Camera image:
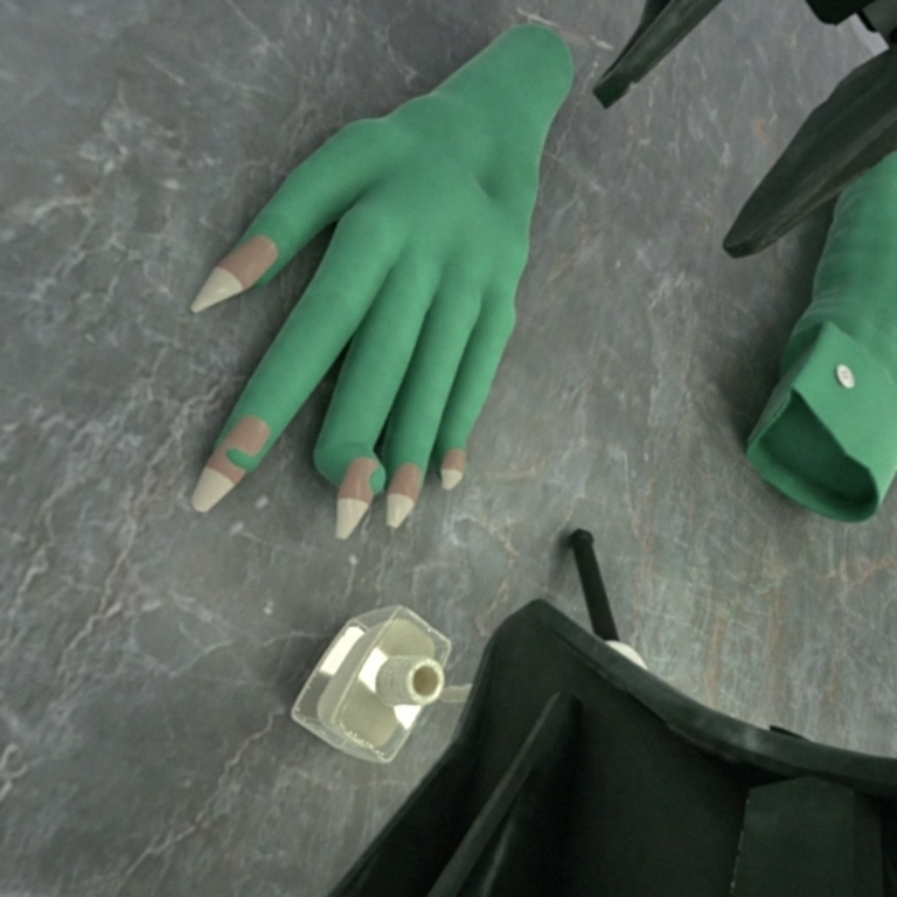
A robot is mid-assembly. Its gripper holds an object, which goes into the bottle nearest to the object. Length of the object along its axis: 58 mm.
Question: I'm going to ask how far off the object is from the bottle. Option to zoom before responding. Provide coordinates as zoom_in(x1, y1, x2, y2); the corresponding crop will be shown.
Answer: zoom_in(390, 630, 510, 750)
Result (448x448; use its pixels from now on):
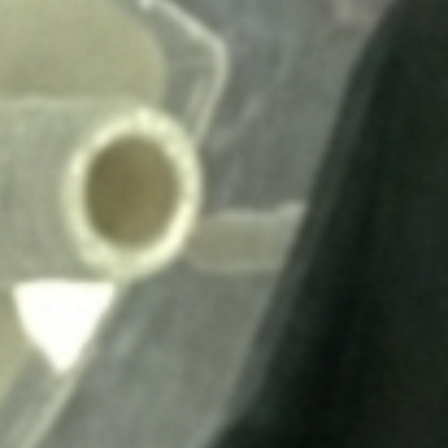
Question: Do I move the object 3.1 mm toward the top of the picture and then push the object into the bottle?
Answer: Not yet. Swing the object's rear end 3° away from the viewer, pivoting on its leading end. Then make that move, and push it straight in.
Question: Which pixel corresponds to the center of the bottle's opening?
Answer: [131, 191]
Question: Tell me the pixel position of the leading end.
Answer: [197, 242]
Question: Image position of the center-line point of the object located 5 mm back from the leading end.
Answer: [238, 241]
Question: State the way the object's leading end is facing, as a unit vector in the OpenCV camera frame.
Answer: [-0.51, 0.29, 0.81]
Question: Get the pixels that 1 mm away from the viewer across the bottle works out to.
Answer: 13.3
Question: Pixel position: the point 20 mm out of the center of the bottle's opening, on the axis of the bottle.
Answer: [315, 187]
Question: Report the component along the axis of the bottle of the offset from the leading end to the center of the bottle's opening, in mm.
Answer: 7.2 mm
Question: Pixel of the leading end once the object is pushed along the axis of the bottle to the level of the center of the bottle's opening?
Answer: [134, 241]
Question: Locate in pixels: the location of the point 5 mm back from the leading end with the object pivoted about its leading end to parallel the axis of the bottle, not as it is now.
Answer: [243, 242]
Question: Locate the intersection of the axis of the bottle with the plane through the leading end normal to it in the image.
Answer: [194, 189]
